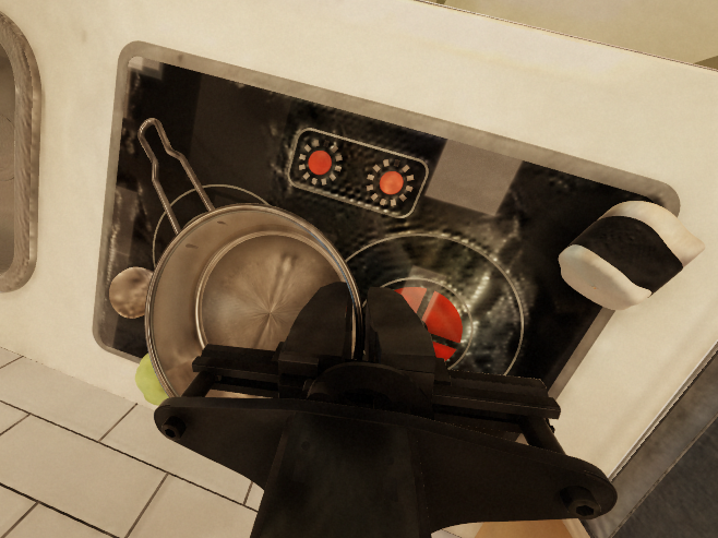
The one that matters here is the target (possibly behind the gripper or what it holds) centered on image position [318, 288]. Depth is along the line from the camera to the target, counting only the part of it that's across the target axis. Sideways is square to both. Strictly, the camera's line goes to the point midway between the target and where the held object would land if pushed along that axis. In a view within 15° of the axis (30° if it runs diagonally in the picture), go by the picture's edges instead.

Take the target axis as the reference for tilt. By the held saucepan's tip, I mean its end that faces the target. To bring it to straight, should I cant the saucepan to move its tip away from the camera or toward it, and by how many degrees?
Tip toward the camera, 11°

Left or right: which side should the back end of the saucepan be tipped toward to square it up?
Right

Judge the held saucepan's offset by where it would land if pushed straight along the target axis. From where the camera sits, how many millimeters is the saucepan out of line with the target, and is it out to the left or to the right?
17 mm, to the left

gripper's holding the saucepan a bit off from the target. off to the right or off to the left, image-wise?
to the left

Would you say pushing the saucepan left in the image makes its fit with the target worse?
Yes

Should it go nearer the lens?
Yes

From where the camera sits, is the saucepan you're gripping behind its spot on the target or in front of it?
Behind
